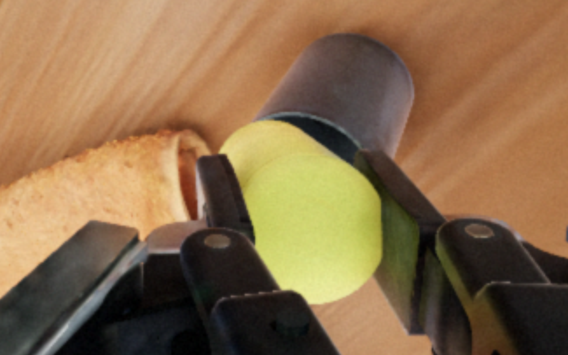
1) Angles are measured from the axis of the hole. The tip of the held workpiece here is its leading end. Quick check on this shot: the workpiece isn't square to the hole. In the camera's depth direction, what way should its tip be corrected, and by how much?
Toward the camera, 32°
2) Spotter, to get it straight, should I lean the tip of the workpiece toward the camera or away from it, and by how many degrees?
Toward the camera, 32°
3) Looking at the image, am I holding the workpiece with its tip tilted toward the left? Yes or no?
Yes
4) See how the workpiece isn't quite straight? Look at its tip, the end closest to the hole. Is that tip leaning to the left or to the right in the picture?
Left
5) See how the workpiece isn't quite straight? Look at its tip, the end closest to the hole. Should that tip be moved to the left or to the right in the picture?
Right
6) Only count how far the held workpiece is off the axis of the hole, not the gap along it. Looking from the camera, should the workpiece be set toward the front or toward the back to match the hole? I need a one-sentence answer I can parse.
It should be set toward the back.
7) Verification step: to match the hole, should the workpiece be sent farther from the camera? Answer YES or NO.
YES
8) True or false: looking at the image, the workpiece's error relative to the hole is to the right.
False
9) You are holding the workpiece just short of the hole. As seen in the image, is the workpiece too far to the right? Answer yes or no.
No
